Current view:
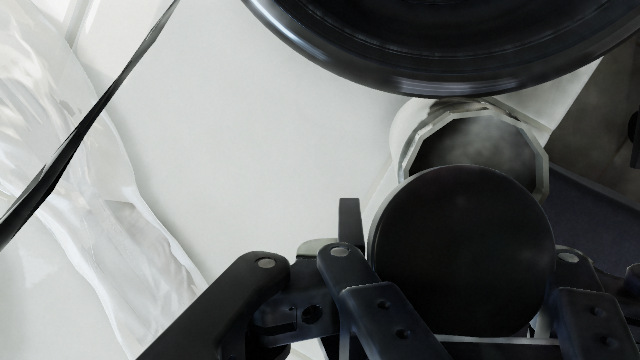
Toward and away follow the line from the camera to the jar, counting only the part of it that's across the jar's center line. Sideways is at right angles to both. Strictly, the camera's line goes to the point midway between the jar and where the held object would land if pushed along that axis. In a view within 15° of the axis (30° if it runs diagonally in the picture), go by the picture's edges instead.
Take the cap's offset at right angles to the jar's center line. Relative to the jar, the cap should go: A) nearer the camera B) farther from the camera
A
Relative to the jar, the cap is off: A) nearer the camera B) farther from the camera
B
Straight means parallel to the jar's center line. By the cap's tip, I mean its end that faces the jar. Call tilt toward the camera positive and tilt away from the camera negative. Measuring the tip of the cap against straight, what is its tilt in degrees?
-8°
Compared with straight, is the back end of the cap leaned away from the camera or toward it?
Toward the camera
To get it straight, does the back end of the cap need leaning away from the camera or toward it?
Away from the camera
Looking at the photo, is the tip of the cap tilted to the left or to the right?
To the left.
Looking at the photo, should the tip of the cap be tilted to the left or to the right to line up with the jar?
To the right.
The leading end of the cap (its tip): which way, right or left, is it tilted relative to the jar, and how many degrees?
Left, 13°
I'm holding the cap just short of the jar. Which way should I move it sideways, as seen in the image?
Right.
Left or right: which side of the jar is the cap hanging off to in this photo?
left
